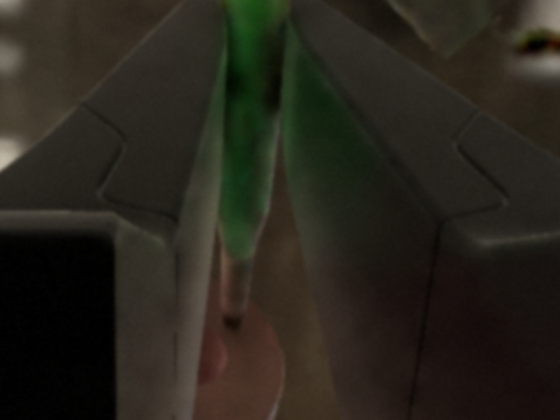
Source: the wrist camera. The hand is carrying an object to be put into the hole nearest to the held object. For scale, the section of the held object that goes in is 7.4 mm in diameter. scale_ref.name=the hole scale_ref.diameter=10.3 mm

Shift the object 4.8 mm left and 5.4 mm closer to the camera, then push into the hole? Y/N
No. Swing the object's rear end 7° right, pivoting on its leading end. Then make that move, and slide it straight in.
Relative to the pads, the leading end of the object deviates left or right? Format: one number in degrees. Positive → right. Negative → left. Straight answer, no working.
0
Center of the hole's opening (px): (189, 351)
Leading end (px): (232, 322)
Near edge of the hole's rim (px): (180, 384)
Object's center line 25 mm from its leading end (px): (241, 189)
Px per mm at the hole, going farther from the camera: 6.4
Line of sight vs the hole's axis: 38°
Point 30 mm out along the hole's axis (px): (226, 187)
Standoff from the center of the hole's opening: 1.2 mm
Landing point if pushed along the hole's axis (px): (230, 328)
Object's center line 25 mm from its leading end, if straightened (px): (265, 190)
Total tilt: 7°
